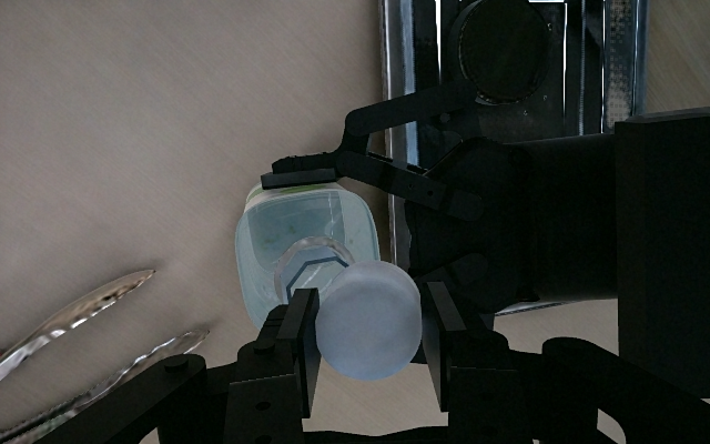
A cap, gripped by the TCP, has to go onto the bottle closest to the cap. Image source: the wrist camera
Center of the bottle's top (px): (326, 295)
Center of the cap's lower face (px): (372, 306)
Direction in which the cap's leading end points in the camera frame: [0.01, -0.21, 0.98]
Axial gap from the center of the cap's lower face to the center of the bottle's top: 8.6 mm
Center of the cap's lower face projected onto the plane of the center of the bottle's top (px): (364, 298)
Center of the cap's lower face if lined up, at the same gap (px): (331, 303)
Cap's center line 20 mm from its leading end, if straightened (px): (393, 328)
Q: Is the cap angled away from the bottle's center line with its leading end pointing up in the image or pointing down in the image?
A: Up
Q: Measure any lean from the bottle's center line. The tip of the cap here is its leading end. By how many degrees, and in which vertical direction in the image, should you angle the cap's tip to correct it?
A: 2° down
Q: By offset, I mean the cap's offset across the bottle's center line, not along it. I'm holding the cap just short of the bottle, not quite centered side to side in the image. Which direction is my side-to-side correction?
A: Leftward.
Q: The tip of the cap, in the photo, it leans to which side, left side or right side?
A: right
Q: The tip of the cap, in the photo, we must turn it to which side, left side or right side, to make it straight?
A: left
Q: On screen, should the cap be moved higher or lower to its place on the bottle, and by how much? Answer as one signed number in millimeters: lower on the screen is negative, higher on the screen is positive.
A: +2.4 mm
